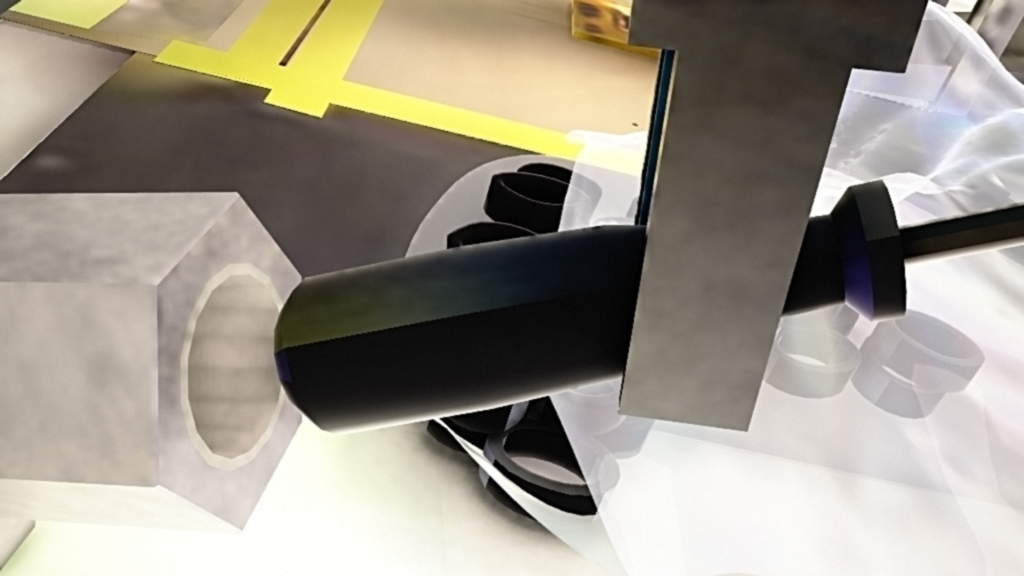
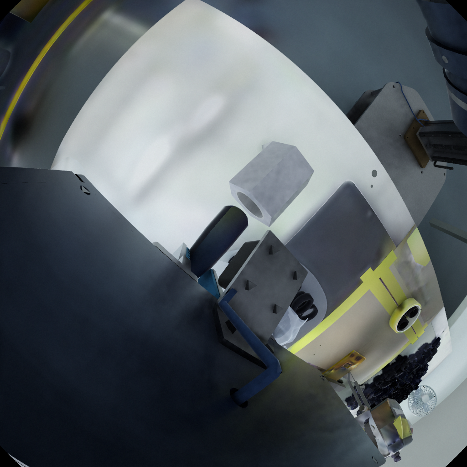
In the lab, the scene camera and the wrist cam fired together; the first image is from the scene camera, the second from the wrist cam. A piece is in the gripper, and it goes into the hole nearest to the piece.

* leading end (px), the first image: [307, 357]
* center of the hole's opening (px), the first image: [241, 364]
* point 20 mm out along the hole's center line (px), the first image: [352, 368]
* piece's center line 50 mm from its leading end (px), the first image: [605, 300]
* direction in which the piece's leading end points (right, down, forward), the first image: [-0.94, 0.19, 0.29]
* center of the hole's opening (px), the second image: [249, 205]
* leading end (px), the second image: [238, 213]
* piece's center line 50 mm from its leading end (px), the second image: [203, 256]
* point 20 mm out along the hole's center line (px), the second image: [234, 220]
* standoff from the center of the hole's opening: 13.9 mm
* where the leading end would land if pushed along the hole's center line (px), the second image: [249, 202]
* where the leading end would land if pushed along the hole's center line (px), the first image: [228, 355]

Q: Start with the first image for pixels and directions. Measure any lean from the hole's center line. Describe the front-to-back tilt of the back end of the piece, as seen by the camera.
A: Leaning toward the camera

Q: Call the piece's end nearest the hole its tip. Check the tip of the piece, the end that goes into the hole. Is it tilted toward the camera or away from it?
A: Away from it

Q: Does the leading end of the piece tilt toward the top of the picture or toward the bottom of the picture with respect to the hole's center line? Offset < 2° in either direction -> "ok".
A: down

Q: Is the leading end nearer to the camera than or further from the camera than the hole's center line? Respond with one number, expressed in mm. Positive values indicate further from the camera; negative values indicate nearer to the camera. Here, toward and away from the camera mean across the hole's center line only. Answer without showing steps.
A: -4.6
